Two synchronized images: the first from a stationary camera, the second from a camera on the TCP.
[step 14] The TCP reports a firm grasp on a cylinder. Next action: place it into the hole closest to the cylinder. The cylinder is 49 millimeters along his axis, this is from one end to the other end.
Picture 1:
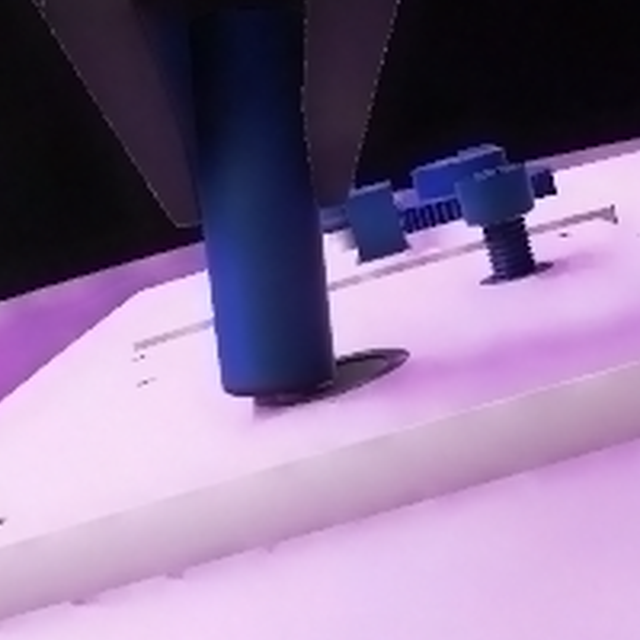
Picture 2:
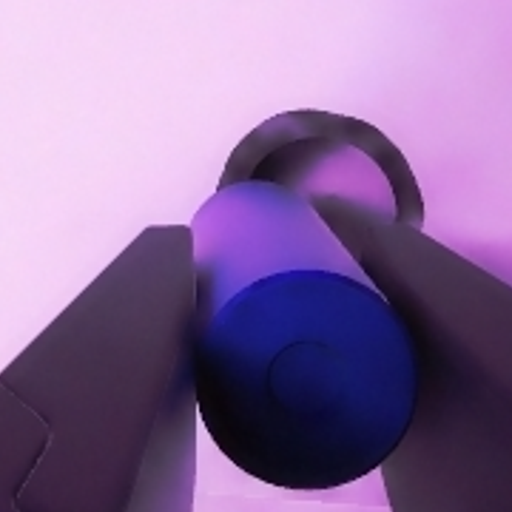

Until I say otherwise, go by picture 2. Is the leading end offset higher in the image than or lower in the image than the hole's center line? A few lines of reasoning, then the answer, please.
Leading end at (255, 251), hole at (317, 213)
Gap along the axis ≈ 1.7 mm
Pushed straight in, it lands at (257, 247)
Its miss has a component of 37.4 px down in the image
Scale that way ≈ 8.97 px/mm
Offset = 37.4 / 8.97 = 4.2 mm
Answer: lower
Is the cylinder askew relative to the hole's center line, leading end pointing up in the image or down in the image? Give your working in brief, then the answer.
Leading end at (255, 251)
30 mm back along its center line: (281, 316)
If it were straight, that would be at (216, 336)
The difference has a component of 22.4 px up in the image
At about 11.45 px/mm, that's 22.4 / 11.45 = 2.0 mm
Its rear end leans asin(2.0 / 30) = 4° that way, so its leading end points down in the image
Answer: down
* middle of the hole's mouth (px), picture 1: (331, 376)
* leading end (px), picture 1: (279, 385)
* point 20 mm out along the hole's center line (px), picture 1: (289, 236)
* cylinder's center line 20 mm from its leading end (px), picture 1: (263, 235)
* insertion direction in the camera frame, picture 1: [0.23, 0.92, 0.32]
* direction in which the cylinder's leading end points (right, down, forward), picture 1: [0.06, 0.97, 0.25]
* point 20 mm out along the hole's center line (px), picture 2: (304, 259)
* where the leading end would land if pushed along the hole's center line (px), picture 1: (283, 397)
